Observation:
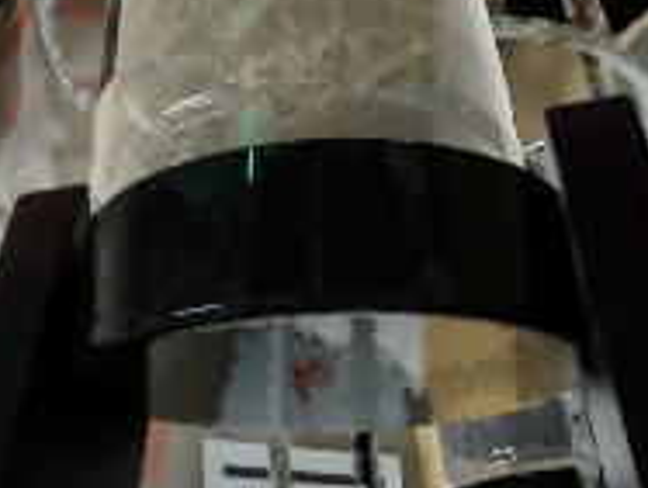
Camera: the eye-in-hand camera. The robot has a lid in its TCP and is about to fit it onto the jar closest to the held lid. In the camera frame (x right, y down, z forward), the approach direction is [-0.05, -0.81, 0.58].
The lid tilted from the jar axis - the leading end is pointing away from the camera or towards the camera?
Towards

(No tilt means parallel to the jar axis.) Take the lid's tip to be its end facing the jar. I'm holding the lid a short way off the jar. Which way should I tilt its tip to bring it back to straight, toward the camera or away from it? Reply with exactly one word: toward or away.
away

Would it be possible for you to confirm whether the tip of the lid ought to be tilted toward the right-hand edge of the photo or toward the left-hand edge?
It ought to be tilted toward the left-hand edge.

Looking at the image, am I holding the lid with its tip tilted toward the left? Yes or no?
No
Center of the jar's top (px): [309, 221]
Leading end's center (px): [328, 252]
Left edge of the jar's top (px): [95, 238]
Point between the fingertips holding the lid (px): [326, 196]
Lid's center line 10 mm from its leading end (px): [333, 357]
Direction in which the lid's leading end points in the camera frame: [-0.02, -0.87, 0.49]
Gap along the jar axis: 4 mm
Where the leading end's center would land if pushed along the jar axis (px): [325, 220]
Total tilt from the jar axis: 6 degrees
